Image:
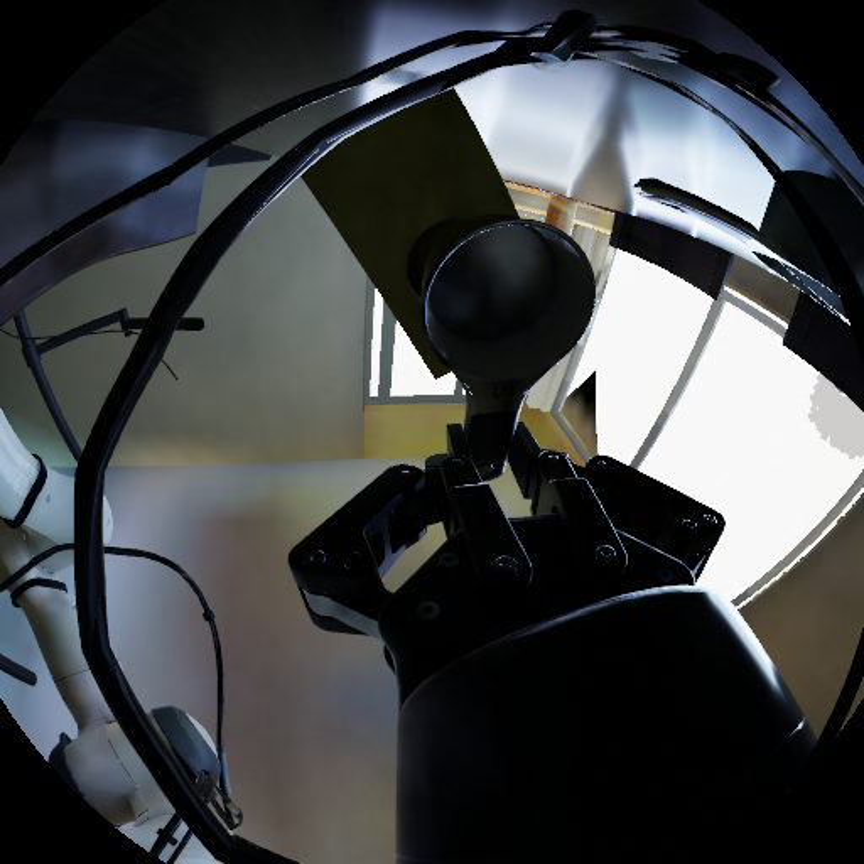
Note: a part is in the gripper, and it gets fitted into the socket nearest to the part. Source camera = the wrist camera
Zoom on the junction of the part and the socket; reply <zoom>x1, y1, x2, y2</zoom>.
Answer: <zoom>340, 80, 630, 370</zoom>
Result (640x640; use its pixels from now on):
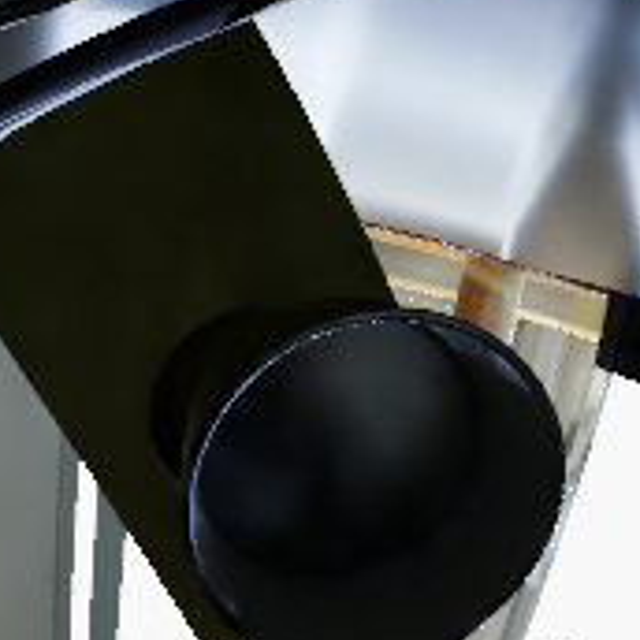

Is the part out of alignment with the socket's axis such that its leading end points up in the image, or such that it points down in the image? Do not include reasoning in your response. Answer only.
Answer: up

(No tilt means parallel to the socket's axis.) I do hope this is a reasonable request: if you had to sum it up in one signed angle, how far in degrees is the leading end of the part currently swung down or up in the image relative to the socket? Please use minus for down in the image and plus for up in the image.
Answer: +5.4°

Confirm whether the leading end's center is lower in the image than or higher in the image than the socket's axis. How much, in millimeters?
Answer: 12.1 mm higher

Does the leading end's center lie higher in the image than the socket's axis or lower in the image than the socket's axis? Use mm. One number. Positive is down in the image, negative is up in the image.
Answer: -12.1

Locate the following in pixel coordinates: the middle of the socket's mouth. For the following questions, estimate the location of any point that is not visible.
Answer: (268, 418)

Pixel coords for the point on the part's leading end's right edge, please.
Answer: (476, 449)

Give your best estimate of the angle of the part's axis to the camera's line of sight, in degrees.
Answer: 27.2

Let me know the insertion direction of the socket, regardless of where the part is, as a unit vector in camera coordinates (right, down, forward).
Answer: [-0.12, -0.65, 0.75]

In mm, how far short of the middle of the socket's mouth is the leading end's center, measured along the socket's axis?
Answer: Hard to tell from this far: probably 55 to 77 mm. A closer look would settle it.

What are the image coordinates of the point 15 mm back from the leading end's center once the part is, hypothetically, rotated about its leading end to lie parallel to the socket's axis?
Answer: (362, 469)

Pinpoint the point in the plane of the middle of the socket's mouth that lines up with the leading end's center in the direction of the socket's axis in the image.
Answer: (267, 375)
